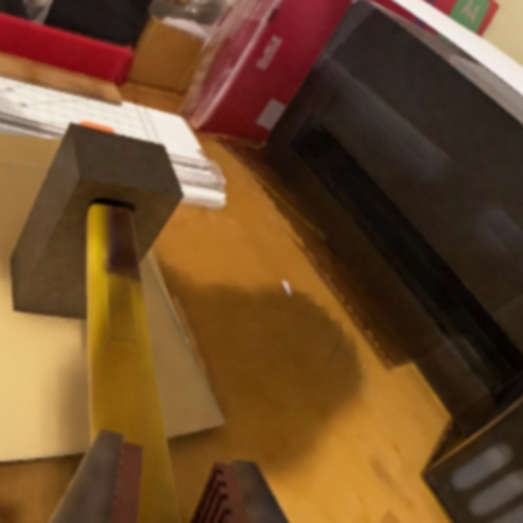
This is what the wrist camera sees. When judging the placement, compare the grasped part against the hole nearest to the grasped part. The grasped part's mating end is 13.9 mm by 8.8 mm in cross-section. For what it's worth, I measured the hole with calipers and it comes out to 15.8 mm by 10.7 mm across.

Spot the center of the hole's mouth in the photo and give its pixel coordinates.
(110, 211)

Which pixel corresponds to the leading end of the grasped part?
(109, 214)

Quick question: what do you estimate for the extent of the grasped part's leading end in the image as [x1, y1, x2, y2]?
[88, 202, 129, 225]

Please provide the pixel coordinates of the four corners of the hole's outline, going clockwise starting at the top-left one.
(93, 195), (139, 204), (125, 226), (81, 218)

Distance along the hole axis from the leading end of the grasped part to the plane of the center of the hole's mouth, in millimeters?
3 mm

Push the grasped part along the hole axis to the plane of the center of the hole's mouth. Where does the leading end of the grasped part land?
(107, 207)

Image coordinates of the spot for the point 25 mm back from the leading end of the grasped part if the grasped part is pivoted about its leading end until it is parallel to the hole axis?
(123, 275)

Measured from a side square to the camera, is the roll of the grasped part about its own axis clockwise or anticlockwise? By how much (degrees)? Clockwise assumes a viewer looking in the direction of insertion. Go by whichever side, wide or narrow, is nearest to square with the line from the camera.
13° clockwise

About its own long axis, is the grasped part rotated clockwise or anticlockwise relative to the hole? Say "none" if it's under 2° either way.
anticlockwise

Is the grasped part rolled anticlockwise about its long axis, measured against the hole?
yes

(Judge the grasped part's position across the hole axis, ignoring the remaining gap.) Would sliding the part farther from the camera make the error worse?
No

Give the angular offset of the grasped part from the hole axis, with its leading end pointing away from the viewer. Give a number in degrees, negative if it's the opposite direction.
14

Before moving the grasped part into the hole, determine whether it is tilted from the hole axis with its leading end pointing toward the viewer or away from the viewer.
away

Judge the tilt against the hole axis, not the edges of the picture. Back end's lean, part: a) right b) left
b

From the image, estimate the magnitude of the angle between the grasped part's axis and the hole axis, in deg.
15
